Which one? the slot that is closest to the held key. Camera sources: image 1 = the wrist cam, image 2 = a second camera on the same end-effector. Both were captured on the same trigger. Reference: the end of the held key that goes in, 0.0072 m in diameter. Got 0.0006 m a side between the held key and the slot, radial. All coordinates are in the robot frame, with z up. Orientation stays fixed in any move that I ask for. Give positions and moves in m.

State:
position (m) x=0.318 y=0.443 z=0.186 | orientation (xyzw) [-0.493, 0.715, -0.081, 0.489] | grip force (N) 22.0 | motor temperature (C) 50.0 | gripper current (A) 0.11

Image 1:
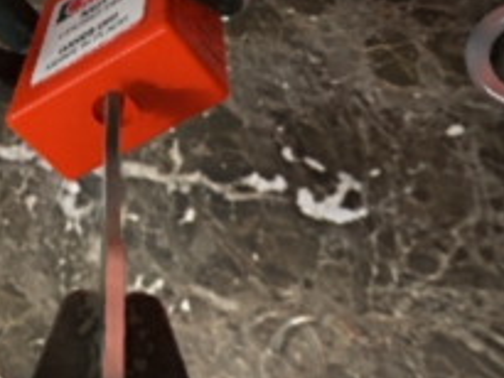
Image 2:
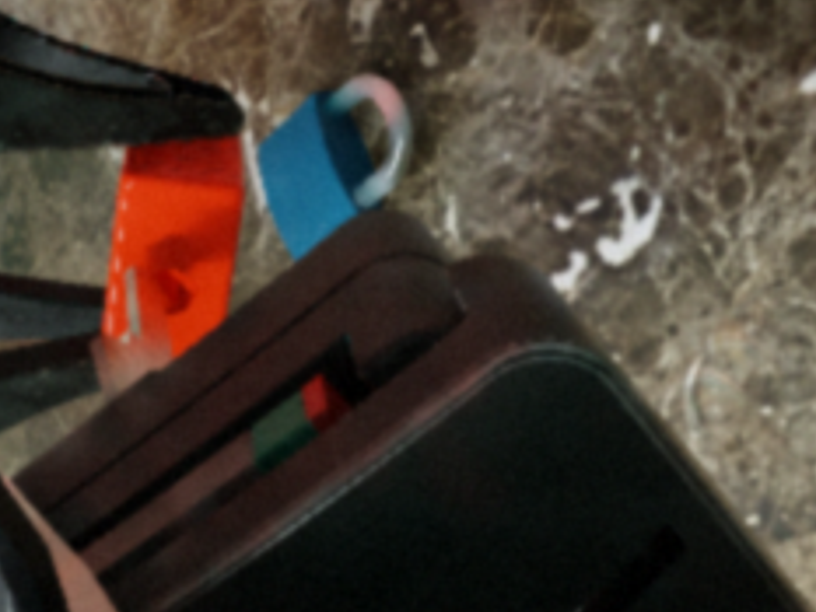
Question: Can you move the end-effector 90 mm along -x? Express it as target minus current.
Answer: x=-0.090 y=0.000 z=0.000
